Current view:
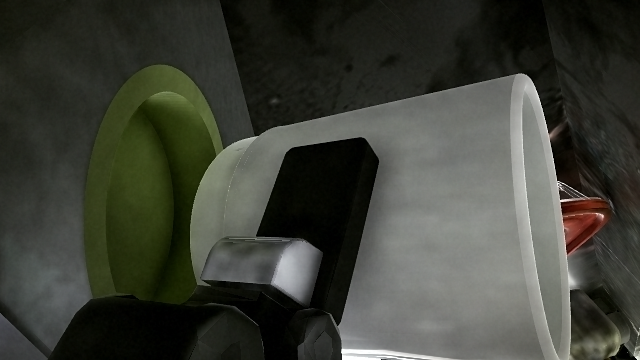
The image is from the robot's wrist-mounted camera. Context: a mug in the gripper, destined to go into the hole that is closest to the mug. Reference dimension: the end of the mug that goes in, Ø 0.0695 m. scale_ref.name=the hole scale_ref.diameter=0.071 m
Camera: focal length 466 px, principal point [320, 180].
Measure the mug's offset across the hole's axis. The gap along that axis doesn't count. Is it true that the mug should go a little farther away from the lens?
No
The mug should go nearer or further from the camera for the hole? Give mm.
Nearer, 21.1 mm.
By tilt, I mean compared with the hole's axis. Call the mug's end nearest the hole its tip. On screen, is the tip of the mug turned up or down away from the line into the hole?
down
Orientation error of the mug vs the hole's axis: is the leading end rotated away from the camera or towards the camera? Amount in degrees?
away, 23°
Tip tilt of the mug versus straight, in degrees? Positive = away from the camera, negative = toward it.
+23°
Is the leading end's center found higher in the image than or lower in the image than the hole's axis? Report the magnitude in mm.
lower, 7.5 mm
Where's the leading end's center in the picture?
[263, 237]
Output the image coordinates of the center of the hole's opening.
[178, 213]
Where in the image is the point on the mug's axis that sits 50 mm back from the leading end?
[404, 227]
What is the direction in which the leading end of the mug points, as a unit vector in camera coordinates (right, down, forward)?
[-0.85, 0.12, 0.52]
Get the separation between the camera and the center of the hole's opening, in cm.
14.5 cm
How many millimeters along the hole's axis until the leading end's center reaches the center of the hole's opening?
19.9 mm
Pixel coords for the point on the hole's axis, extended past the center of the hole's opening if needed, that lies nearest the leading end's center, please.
[243, 213]
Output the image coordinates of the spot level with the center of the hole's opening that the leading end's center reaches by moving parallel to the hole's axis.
[206, 237]
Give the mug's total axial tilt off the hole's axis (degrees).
23°
